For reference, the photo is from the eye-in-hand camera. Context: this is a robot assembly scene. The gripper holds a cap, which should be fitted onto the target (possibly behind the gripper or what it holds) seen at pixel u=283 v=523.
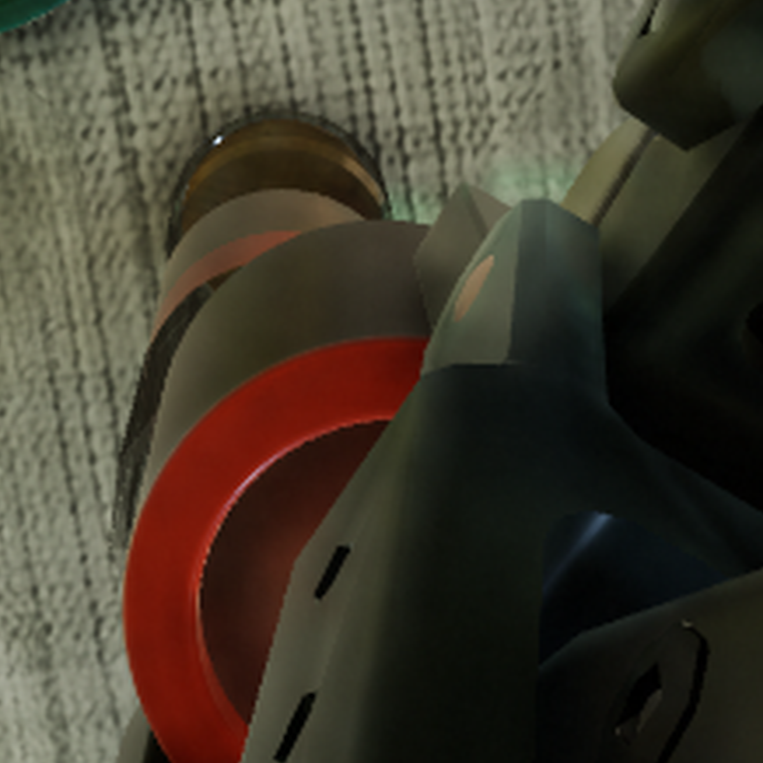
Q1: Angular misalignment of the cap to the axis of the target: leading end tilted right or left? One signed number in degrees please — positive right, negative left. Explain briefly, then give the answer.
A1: Leading end at (382, 439)
10 mm back along its center line: (386, 475)
If it were straight, that would be at (388, 483)
The difference has a component of 2.2 px left
At about 12.35 px/mm, that's 2.2 / 12.35 = 0.2 mm
Its back end leans asin(0.2 / 10) = 1° that way, so its leading end points right
=> +1
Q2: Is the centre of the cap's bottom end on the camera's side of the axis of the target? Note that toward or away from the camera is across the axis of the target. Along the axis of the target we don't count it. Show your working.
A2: Leading end at (382, 439), target at (283, 523)
Gap along the axis ≈ 12.6 mm
Pushed straight on, it lands at (376, 390)
Its miss has a component of 126.5 px towards the camera
Scale that way ≈ 10.26 px/mm
Offset = 126.5 / 10.26 = 12.3 mm
=> yes
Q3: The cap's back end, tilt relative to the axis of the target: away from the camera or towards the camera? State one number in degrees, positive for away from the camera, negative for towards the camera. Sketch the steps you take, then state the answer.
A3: Leading end at (382, 439)
10 mm back along its center line: (386, 475)
If it were straight, that would be at (388, 483)
The difference has a component of 7.5 px towards the camera
At about 11.83 px/mm, that's 7.5 / 11.83 = 0.6 mm
Its back end leans asin(0.6 / 10) = 3° that way, so its leading end points away from the camera
=> -3
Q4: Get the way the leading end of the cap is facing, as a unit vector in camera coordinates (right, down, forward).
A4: [0.00, -0.07, 1.00]
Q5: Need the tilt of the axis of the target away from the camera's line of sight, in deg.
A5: 23°
